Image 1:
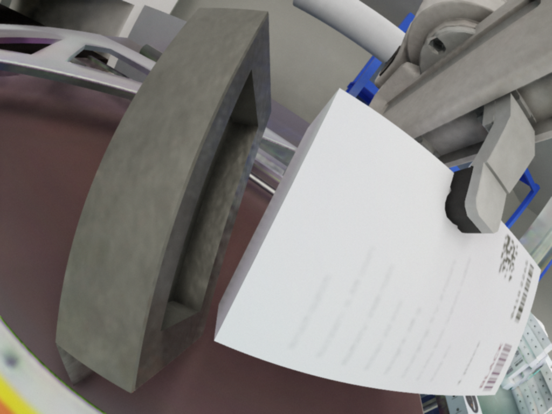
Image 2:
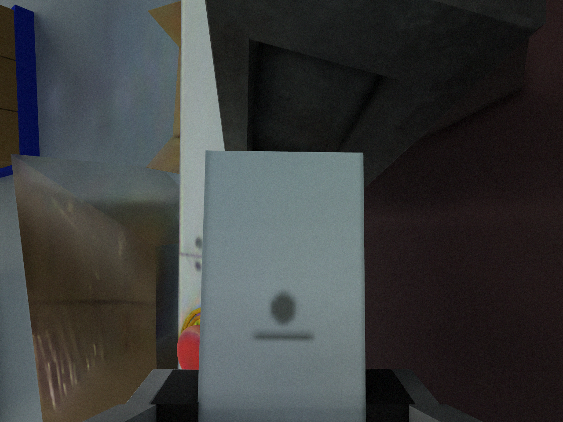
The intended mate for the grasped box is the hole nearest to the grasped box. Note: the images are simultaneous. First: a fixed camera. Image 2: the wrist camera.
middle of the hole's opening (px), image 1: (219,200)
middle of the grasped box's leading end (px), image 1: (272,208)
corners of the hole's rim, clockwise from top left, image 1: (251,69), (258,126), (200,311), (160,331)
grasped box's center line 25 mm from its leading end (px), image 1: (338,242)
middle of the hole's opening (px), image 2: (297,140)
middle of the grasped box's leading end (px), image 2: (282,182)
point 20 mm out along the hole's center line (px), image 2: (285,192)
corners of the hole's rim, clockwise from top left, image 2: (249,38), (399,80), (321,189), (246,170)
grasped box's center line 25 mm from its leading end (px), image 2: (281,258)
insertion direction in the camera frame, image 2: [0.22, -0.94, 0.27]
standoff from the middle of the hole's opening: 17.6 mm
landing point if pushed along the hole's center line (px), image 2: (293,136)
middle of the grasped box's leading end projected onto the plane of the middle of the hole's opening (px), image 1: (219,194)
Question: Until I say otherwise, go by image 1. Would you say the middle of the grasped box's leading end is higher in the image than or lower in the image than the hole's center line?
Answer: higher
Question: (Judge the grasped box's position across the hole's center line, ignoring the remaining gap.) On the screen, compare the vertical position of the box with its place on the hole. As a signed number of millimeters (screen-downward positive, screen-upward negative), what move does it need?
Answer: +2.1 mm
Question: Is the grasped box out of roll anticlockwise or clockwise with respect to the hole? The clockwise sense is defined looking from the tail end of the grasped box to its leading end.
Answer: anticlockwise
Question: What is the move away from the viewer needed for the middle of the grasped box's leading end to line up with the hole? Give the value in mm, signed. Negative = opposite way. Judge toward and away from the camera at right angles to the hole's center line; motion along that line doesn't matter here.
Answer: 1.4
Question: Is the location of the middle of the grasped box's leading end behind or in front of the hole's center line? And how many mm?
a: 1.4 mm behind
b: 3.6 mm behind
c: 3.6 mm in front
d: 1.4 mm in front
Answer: d
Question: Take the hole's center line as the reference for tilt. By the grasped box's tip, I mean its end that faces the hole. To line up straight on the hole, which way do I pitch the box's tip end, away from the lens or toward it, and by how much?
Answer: Away from the lens, 11°
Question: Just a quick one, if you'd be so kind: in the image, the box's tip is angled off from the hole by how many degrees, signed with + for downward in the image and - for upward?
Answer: -13°
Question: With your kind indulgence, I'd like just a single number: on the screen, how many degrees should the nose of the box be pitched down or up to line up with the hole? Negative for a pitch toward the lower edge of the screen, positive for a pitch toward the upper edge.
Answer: -13°
